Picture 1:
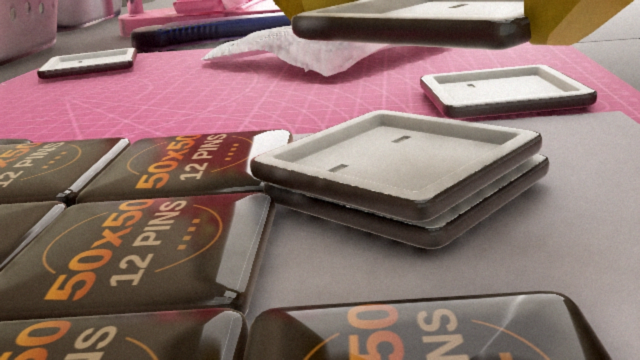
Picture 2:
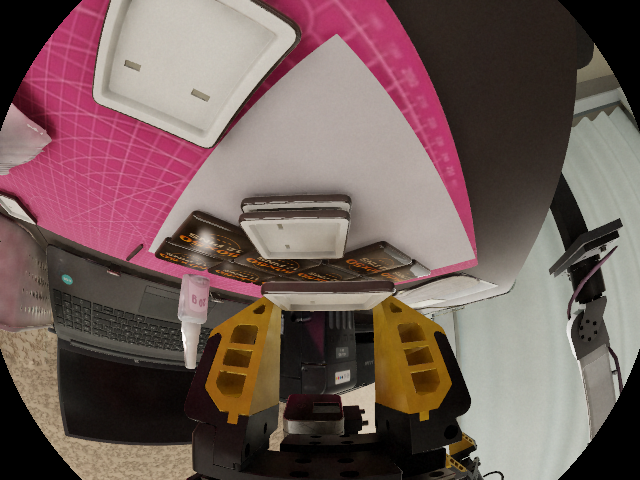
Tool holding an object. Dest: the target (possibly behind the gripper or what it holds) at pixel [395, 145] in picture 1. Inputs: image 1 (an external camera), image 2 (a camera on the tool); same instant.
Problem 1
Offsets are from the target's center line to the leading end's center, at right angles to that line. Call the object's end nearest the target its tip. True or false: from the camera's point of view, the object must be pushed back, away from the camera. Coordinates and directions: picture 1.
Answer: True
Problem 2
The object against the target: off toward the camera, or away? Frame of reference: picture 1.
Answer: toward the camera
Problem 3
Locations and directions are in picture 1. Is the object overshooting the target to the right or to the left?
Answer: right
